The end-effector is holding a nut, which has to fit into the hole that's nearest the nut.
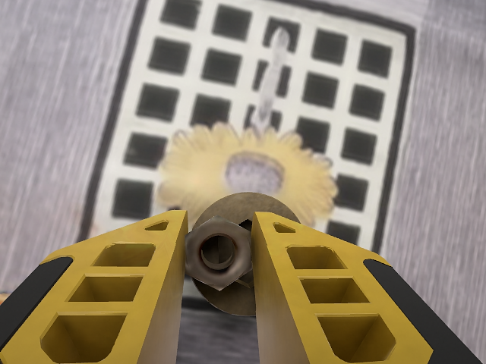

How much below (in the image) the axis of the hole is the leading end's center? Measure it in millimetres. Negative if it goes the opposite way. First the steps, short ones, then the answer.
Leading end at (217, 248), hole at (249, 253)
Gap along the axis ≈ 2.2 mm
Pushed straight in, it lands at (217, 247)
Its miss has a component of 5.8 px toward the top of the picture
Scale that way ≈ 3.16 px/mm
Offset = 5.8 / 3.16 = 1.8 mm
So: -1.8
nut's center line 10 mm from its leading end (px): (218, 251)
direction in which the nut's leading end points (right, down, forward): [-0.10, 0.10, 0.99]
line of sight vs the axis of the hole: 9 degrees
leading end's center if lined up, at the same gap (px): (249, 254)
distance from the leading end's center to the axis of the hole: 10.3 mm
